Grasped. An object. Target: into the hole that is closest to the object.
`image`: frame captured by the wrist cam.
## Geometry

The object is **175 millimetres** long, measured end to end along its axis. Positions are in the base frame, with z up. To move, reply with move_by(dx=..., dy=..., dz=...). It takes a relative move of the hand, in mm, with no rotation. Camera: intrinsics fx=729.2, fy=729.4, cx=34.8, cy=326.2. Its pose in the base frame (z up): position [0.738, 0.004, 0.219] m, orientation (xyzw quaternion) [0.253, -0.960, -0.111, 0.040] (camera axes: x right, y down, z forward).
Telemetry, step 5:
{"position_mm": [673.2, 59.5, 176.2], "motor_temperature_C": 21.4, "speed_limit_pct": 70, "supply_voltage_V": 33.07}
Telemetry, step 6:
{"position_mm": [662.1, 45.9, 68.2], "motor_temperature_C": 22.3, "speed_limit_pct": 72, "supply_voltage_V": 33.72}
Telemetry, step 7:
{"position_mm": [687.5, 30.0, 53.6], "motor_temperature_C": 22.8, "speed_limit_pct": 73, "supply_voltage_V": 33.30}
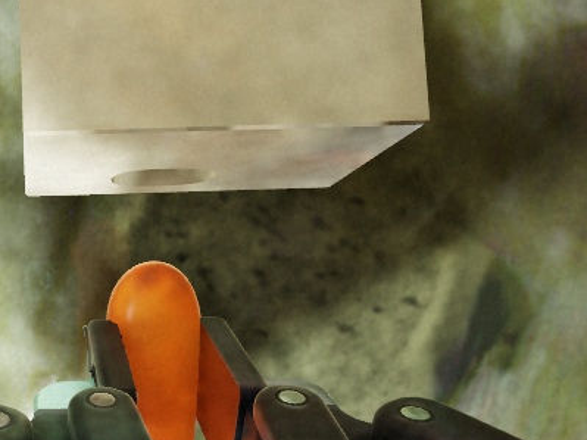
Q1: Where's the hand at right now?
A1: [687.5, 30.0, 53.6]
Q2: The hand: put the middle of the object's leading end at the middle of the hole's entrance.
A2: move_by(dx=9.2, dy=-16.7, dz=7.2)
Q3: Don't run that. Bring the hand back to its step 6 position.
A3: move_by(dx=-25.4, dy=15.9, dz=14.6)
